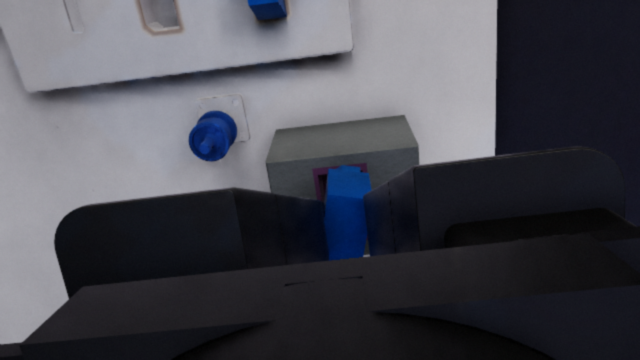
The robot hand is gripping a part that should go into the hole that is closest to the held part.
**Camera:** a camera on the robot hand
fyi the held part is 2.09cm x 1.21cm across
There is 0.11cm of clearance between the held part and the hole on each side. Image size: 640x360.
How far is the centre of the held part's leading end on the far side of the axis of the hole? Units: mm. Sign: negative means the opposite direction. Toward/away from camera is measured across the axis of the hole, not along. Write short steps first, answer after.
Leading end at [343, 189], hole at [344, 205]
Gap along the axis ≈ 2.9 mm
Pushed straight in, it lands at [343, 185]
Its miss has a component of 19.2 px closer to the camera
Scale that way ≈ 2.79 px/mm
Offset = 19.2 / 2.79 = 6.9 mm
So: -6.9

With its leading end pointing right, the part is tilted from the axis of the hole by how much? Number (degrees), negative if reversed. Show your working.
Leading end at [343, 189]
20 mm back along its center line: [345, 220]
If it were straight, that would be at [345, 219]
The difference has a component of 0.5 px left
At about 3.58 px/mm, that's 0.5 / 3.58 = 0.1 mm
Its tail end leans asin(0.1 / 20) = 0° that way
So: 0

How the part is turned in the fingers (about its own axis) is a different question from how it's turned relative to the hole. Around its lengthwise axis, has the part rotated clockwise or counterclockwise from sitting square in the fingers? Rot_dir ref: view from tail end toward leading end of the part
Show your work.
Across its leading end, its midline runs from [331, 188] to [356, 191]
Square in the fingers, that would run from [331, 191] to [356, 188]
So it's rolled about 15° clockwise
So: Clockwise

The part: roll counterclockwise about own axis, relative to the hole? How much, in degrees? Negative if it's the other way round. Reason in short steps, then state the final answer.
Across its leading end, its midline runs from [331, 188] to [356, 191]
Matched to the hole, that would run from [331, 190] to [356, 188]
So it's rolled about 14° clockwise
So: -14

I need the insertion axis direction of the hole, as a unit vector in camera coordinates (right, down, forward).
[0.02, -0.40, 0.92]

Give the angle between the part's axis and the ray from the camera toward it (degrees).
26°

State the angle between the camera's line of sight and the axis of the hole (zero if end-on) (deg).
27°

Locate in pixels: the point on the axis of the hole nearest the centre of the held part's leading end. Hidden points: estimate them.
[344, 209]
